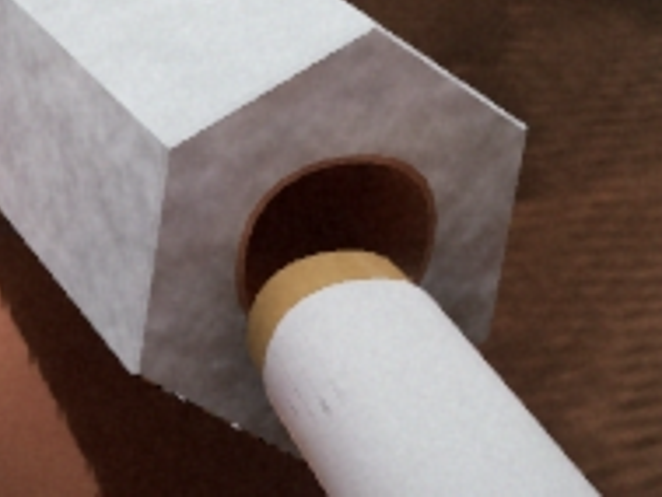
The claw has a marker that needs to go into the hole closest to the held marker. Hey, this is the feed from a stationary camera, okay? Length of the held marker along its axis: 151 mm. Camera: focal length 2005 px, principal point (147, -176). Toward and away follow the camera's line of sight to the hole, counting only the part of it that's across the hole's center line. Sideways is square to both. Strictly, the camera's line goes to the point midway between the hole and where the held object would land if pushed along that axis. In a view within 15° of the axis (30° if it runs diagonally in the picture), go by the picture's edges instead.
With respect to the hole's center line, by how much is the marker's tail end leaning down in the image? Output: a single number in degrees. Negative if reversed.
+7
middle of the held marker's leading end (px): (323, 311)
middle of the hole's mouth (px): (338, 249)
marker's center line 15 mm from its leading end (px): (403, 421)
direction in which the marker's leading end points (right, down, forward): [-0.33, -0.35, 0.88]
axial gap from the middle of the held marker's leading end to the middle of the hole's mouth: 1.9 mm
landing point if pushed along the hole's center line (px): (312, 300)
